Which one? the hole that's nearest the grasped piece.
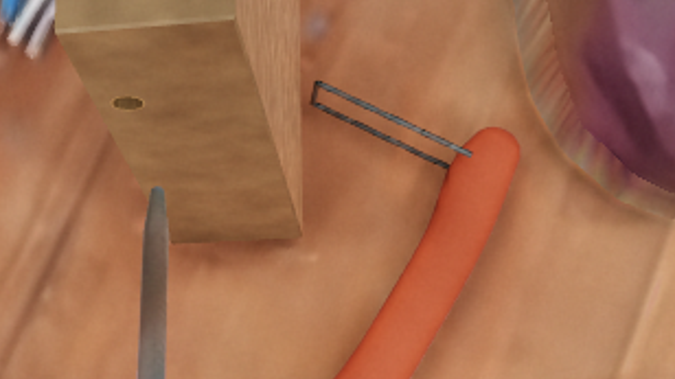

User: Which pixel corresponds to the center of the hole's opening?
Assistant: (127, 103)
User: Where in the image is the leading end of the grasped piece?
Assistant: (157, 191)
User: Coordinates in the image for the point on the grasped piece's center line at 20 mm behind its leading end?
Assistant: (155, 278)
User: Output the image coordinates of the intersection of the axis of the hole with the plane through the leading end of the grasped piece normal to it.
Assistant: (125, 183)
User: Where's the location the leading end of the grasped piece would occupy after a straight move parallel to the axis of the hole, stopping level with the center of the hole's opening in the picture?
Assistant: (158, 111)
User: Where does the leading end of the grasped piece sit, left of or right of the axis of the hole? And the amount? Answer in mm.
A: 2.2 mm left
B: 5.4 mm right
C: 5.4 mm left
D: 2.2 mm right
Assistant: B
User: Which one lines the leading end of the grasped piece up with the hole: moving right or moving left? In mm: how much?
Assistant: 5.4 mm left
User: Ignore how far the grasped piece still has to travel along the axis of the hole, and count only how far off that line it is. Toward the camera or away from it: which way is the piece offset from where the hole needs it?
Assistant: Away
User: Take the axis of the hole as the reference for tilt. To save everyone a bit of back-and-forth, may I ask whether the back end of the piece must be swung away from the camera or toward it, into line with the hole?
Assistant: Away
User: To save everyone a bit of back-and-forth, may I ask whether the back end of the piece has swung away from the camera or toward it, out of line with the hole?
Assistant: Toward
